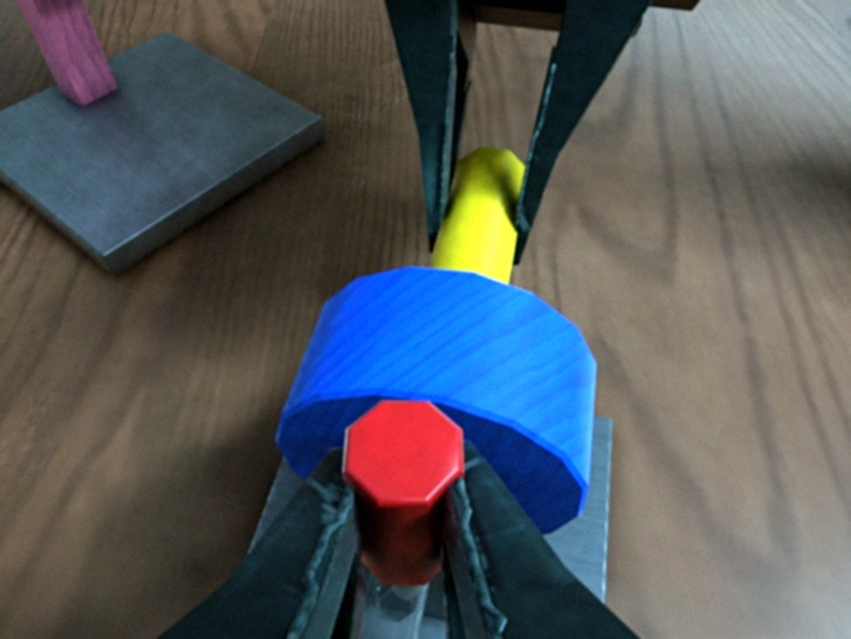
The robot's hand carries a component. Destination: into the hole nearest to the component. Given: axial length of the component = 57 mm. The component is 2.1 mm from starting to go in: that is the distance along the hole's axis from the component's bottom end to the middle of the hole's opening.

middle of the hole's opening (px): (394, 595)
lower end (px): (407, 593)
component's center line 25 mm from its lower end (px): (405, 544)
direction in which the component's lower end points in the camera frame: [-0.01, 0.64, 0.77]
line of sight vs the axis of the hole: 15 degrees
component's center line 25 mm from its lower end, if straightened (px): (404, 549)
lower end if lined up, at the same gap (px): (394, 592)
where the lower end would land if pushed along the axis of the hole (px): (407, 596)
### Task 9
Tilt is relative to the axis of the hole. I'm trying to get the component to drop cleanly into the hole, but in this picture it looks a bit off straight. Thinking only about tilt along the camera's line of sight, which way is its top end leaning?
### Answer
Away from the camera
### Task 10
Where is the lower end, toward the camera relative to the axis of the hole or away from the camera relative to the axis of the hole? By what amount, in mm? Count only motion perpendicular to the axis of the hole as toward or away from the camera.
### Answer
0.5 mm toward
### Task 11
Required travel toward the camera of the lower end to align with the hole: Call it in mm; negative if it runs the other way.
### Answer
-0.5
